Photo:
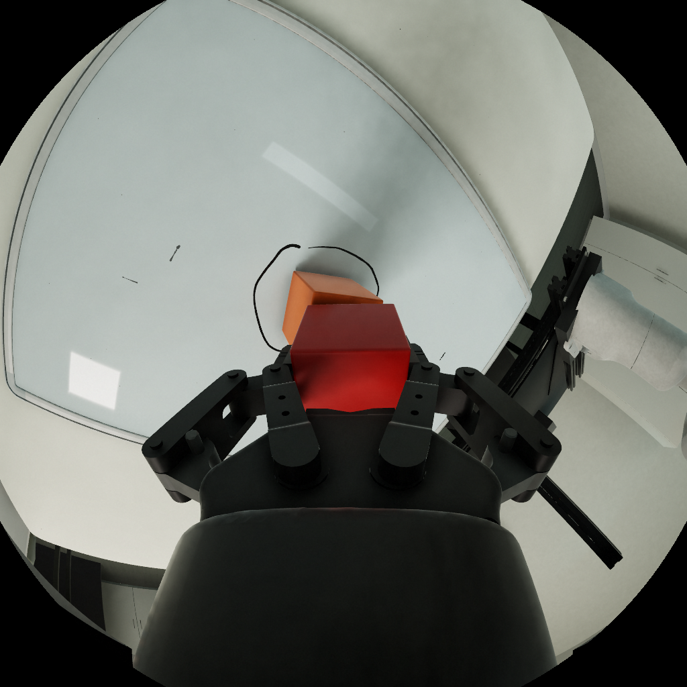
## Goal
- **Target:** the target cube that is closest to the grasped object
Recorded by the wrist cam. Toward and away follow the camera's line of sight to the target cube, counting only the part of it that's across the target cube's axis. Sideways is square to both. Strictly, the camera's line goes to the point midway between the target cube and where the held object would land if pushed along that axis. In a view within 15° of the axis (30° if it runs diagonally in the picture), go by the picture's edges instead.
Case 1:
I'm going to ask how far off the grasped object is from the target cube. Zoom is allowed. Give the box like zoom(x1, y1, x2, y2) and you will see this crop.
zoom(260, 250, 440, 430)
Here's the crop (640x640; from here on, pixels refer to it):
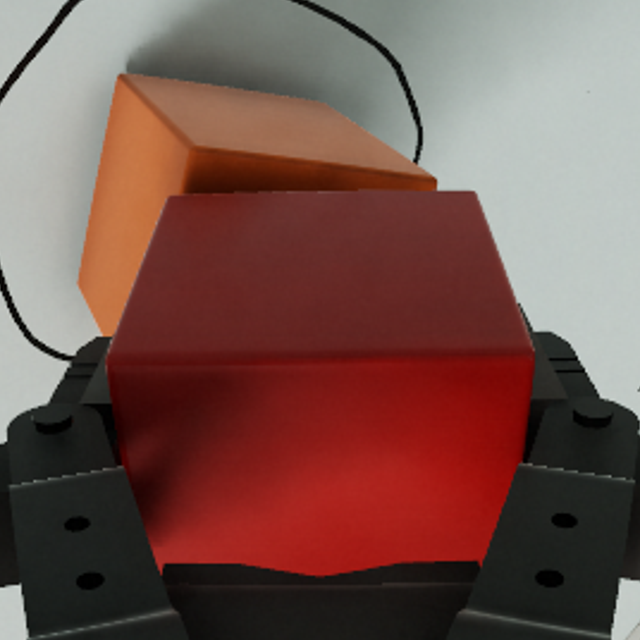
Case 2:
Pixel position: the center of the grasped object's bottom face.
(324, 324)
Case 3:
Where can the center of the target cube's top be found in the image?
(291, 292)
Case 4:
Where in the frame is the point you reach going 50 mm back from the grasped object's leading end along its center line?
(322, 521)
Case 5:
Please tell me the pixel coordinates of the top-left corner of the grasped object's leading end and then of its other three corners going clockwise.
(165, 192), (477, 187), (460, 438), (192, 441)
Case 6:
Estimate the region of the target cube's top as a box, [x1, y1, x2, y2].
[136, 148, 442, 409]
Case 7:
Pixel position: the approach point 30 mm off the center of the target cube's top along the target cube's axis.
(368, 377)
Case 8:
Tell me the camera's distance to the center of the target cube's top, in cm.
17.2 cm
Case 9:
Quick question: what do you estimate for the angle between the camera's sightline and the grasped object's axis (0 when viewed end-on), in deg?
30°
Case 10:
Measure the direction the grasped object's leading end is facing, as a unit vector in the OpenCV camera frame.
[0.03, -0.51, 0.86]
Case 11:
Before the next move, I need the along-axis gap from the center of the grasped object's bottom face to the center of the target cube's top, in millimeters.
13 mm
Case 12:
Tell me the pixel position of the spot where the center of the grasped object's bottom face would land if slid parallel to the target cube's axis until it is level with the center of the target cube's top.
(293, 291)
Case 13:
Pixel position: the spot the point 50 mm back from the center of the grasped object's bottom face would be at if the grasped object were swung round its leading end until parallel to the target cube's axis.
(485, 501)
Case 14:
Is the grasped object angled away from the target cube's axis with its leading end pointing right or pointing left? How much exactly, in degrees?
right, 20°
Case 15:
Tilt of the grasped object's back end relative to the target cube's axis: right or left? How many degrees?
left, 20°
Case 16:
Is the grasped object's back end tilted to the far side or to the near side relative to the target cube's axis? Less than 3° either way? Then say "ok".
near side
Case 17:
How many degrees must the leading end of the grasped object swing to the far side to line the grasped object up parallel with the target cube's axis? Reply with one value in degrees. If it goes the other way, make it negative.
-17
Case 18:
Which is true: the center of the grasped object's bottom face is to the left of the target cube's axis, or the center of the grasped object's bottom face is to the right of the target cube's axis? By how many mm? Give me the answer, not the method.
0 mm
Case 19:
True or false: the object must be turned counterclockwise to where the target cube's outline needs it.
False
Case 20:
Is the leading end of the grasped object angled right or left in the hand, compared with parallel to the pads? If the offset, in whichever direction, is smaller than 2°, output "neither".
neither
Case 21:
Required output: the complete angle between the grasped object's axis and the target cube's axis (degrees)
26°
